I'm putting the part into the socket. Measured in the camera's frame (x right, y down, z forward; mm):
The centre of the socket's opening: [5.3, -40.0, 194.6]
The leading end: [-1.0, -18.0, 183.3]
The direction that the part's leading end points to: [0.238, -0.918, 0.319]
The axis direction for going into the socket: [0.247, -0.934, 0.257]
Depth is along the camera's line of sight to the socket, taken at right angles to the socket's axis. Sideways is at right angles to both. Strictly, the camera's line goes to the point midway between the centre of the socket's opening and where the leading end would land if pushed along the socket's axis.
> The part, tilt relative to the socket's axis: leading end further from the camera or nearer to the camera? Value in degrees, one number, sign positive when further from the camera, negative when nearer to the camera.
4

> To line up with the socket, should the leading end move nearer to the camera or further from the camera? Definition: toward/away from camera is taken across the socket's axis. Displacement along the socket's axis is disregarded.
further

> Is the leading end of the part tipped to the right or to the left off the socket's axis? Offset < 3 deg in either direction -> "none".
none

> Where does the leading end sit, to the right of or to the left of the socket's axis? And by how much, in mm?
left, 1 mm
